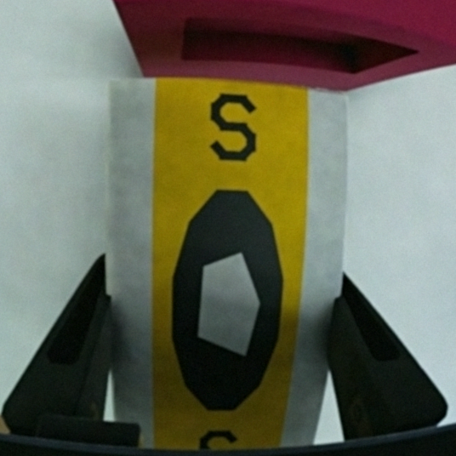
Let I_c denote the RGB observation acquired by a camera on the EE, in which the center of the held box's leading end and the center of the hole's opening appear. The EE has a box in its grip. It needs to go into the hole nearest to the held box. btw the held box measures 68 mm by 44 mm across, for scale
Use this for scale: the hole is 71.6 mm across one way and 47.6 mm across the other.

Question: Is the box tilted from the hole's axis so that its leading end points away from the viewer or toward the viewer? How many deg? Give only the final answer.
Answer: 8° away
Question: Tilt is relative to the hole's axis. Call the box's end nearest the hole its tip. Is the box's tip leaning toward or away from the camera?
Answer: It's leaning away from the camera.
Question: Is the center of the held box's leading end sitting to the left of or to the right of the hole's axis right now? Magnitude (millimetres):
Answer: 22 mm left
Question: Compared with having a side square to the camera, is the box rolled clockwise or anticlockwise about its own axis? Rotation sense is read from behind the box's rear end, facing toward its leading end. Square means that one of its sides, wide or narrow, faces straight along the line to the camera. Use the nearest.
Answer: clockwise
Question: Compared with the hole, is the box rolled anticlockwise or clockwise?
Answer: anticlockwise
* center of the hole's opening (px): [291, 48]
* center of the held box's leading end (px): [225, 100]
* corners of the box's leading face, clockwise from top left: [108, 78], [349, 93], [303, 122], [131, 115]
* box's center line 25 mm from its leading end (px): [224, 173]
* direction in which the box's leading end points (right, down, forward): [0.02, -0.98, -0.21]
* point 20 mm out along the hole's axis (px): [292, 104]
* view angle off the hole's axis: 73°
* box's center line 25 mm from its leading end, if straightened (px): [225, 174]
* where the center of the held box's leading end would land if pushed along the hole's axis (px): [224, 46]
